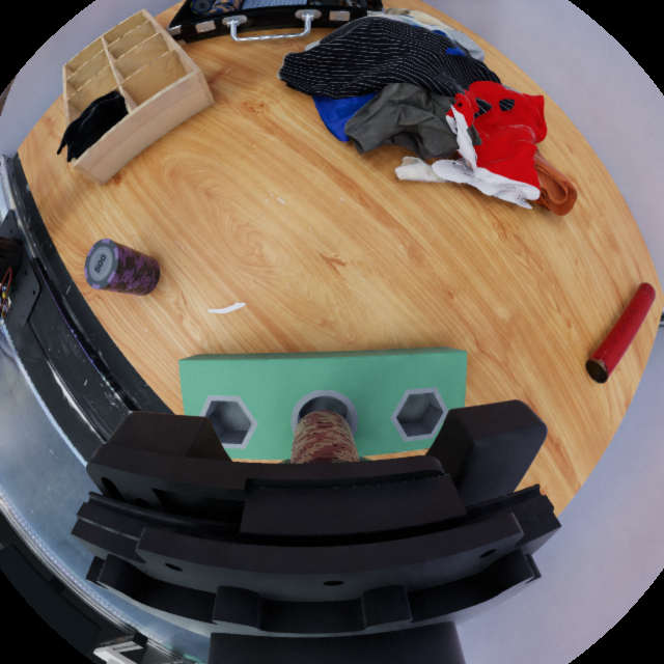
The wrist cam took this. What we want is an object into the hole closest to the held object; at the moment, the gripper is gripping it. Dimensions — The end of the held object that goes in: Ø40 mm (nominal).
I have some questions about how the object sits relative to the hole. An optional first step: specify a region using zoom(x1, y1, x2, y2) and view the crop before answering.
zoom(250, 360, 370, 480)
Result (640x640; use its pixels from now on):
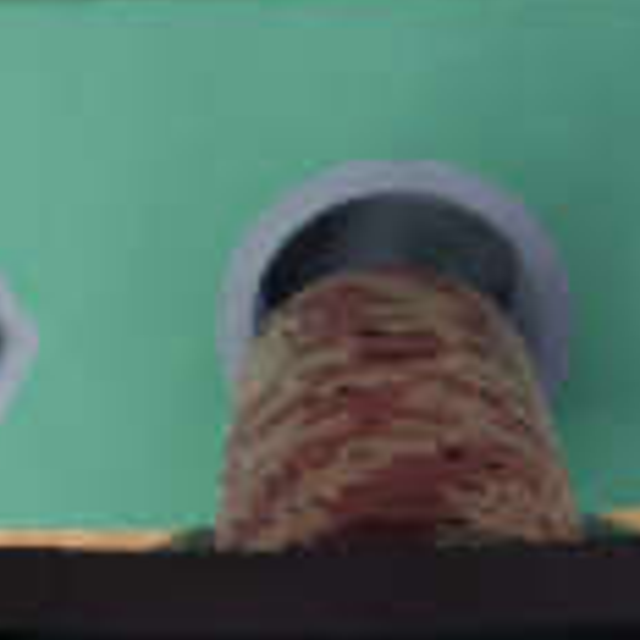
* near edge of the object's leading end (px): (371, 266)
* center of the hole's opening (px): (397, 332)
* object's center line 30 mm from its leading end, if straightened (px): (398, 507)
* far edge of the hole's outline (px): (412, 462)
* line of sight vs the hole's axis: 21°
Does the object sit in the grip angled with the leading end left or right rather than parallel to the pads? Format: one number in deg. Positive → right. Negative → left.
0
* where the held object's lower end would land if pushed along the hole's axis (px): (384, 371)
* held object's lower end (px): (387, 404)
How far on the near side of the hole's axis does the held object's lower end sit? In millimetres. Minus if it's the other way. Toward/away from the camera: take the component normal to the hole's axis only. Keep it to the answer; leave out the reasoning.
-5.7
